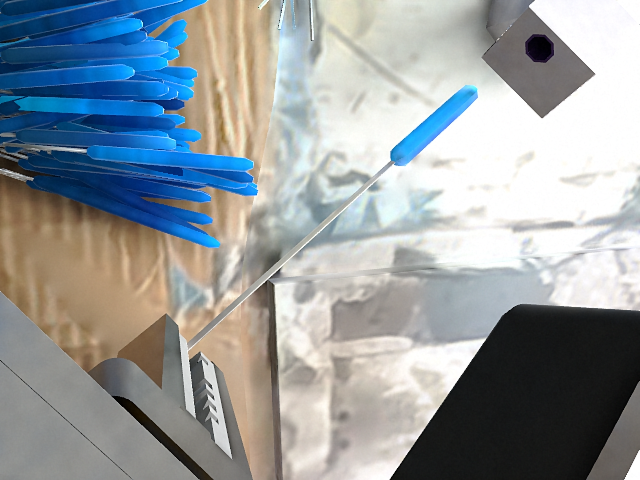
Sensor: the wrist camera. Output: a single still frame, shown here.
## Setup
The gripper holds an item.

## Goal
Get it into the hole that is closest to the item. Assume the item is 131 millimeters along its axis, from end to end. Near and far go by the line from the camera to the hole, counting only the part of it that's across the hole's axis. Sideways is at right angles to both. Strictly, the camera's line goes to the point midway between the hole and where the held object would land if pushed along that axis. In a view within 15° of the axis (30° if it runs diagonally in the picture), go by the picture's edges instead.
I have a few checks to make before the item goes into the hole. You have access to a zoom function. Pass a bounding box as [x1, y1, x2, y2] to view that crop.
[420, 0, 600, 180]
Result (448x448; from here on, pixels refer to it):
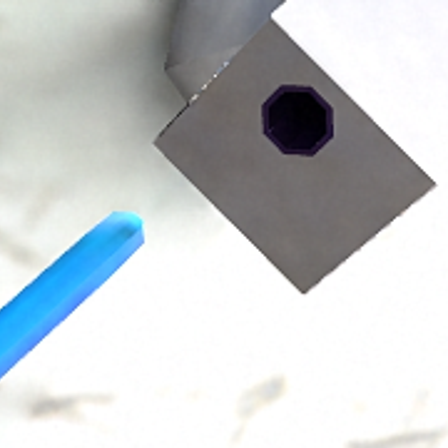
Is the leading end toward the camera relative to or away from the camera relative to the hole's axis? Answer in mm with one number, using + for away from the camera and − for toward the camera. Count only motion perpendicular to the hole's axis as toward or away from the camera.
+5.4
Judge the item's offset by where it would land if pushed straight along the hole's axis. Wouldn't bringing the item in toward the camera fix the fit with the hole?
Yes
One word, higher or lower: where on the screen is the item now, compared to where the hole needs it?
higher
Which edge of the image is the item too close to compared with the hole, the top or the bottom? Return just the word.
top
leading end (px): [133, 223]
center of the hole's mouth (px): [297, 120]
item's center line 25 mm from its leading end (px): [28, 318]
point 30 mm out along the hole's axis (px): [193, 222]
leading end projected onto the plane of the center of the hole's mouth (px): [244, 120]
